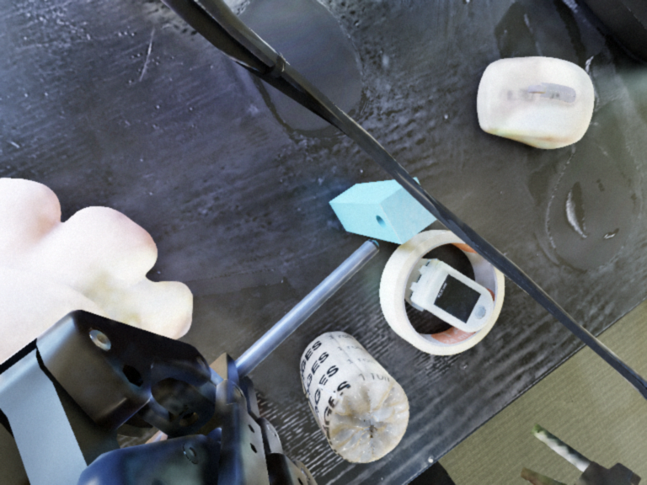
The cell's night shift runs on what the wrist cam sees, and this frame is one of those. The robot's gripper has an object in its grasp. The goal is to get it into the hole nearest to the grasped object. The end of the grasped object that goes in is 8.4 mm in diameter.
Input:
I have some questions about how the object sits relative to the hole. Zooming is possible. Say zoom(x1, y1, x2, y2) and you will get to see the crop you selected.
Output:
zoom(310, 190, 410, 290)
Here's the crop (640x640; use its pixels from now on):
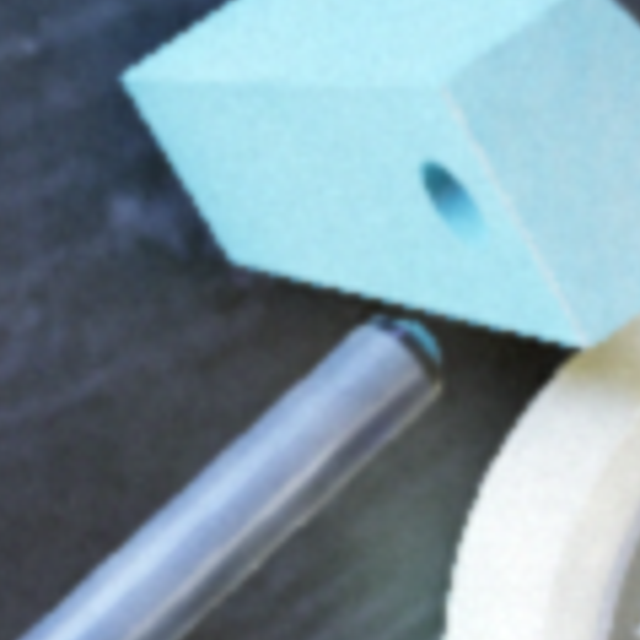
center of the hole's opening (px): (455, 206)
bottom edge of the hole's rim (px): (487, 251)
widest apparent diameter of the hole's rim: 110 px
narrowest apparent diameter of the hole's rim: 36 px
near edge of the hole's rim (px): (470, 194)
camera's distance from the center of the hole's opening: 19.6 cm
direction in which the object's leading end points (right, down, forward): [0.72, -0.63, 0.29]
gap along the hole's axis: 8.0 mm
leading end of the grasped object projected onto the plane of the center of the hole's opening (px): (499, 282)
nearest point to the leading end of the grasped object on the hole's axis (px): (379, 260)
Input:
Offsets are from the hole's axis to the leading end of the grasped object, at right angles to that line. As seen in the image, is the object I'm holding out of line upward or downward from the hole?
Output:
downward
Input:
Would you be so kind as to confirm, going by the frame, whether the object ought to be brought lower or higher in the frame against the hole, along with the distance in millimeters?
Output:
Higher, 7.3 mm
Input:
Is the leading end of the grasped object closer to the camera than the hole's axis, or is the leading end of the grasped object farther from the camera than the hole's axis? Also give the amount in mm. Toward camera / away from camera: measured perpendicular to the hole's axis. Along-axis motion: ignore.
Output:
2.2 mm farther
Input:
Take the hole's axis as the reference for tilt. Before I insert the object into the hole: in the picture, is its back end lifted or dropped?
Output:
Dropped
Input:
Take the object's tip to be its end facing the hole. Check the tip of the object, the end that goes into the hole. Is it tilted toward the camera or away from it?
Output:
Away from it
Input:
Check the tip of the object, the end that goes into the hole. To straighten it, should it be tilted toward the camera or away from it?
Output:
Toward the camera
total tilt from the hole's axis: 9°
